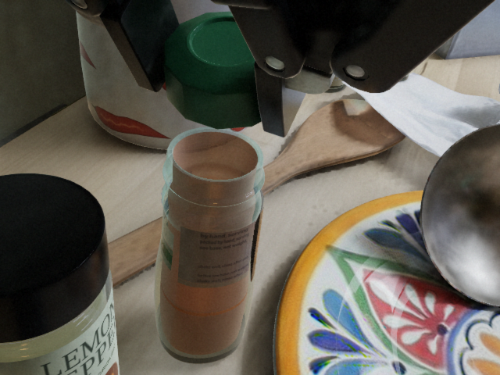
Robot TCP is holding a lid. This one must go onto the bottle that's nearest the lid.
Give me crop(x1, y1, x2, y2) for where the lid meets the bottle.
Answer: crop(60, 0, 300, 240)
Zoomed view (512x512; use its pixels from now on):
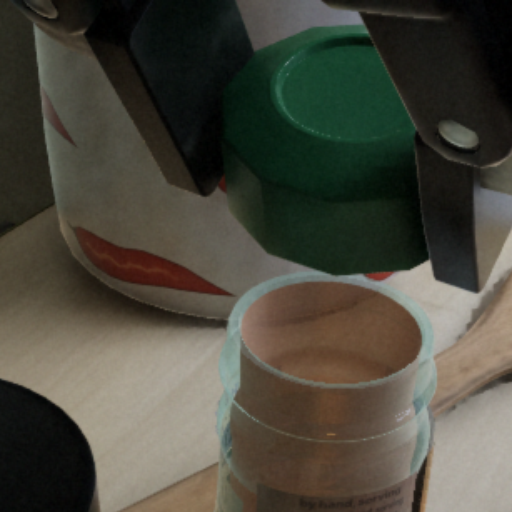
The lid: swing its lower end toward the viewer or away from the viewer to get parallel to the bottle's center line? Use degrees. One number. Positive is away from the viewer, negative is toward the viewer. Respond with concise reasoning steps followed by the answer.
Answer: If it were straight, the lid would be seen about 63° from end-on
It's seen about 48° from end-on
Its back end leans 63 - 48 = 15° toward the viewer, so its lower end points away from the viewer
=> -15
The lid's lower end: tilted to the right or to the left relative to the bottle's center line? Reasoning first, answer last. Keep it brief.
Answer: Lower end at [359, 179]
10 mm back along its center line: [357, 127]
If it were straight, that would be at [365, 118]
The difference has a component of 6.5 px to the left
At about 6.79 px/mm, that's 6.5 / 6.79 = 1.0 mm
Its back end leans asin(1.0 / 10) = 6° that way, so its lower end points to the right
=> right
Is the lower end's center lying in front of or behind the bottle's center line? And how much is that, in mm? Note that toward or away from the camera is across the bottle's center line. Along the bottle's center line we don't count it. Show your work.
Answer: Lower end at [359, 179], bottle at [332, 325]
Gap along the axis ≈ 26.5 mm
Pushed straight on, it lands at [345, 320]
Its miss has a component of 6.6 px away from the viewer
Scale that way ≈ 3.39 px/mm
Offset = 6.6 / 3.39 = 1.9 mm
=> 1.9 mm behind
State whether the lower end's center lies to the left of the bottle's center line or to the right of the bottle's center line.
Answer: right
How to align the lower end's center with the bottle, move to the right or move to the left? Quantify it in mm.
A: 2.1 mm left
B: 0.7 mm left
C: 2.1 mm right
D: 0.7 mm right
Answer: A
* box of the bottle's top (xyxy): [228, 270, 435, 389]
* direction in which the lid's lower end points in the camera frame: [-0.01, 0.59, 0.80]
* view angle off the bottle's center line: 55°
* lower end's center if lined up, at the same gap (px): [345, 184]
